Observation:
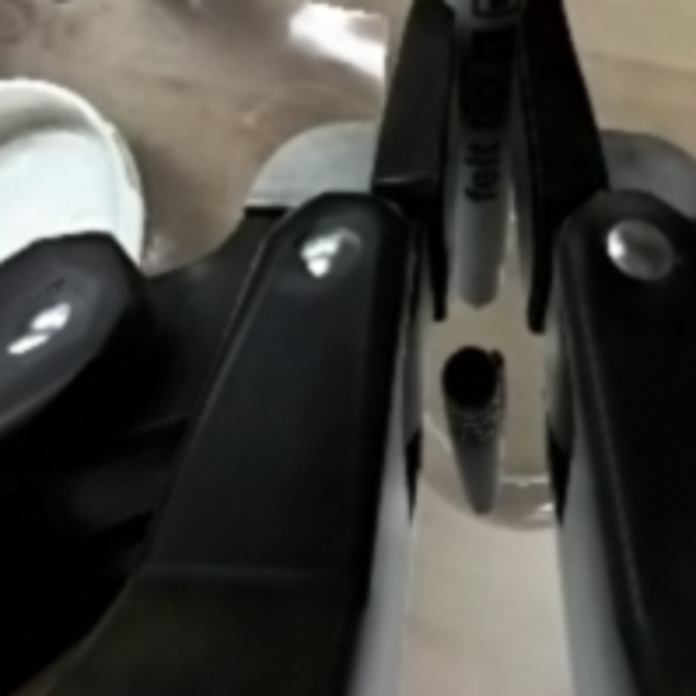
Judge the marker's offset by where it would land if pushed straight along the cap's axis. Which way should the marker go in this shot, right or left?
It should go left.
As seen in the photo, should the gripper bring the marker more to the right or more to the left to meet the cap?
It should bring it more to the left.
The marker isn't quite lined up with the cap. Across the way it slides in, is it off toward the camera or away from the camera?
toward
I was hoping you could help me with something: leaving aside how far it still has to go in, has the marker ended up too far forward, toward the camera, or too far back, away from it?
forward
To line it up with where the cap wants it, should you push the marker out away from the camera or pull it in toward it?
Push out
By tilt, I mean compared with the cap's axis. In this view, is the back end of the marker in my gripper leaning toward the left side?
No
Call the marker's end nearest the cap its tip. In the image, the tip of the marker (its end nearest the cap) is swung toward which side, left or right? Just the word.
left
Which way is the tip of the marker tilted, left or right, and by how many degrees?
Left, 4.4 degrees
